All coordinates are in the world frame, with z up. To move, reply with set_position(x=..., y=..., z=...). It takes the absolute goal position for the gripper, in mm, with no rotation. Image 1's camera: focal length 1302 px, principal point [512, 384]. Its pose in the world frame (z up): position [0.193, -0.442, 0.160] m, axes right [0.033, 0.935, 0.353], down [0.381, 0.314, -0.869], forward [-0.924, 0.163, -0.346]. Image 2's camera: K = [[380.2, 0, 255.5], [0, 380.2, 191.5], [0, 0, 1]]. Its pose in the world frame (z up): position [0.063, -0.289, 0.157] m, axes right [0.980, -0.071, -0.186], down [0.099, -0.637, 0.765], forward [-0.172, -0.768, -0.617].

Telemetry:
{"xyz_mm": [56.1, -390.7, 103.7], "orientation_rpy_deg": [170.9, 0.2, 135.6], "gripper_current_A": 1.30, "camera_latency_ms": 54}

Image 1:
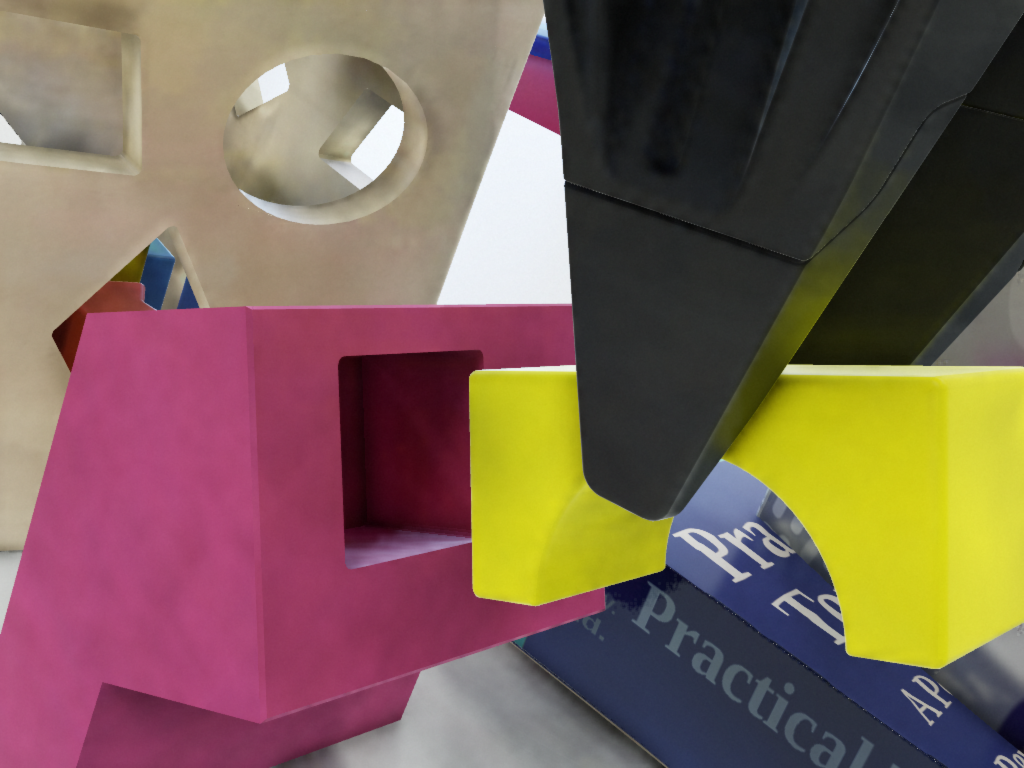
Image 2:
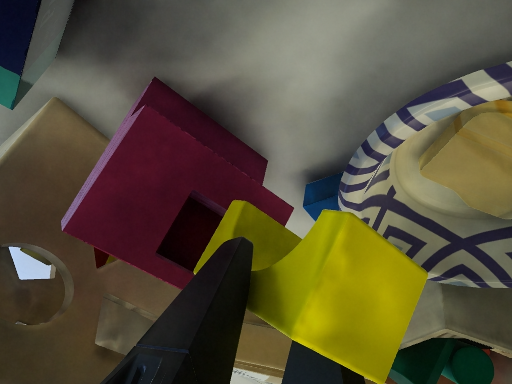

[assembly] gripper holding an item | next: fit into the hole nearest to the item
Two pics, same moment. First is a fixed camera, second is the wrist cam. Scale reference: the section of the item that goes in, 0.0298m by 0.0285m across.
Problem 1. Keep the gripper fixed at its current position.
set_position(x=56.1, y=-390.7, z=103.7)
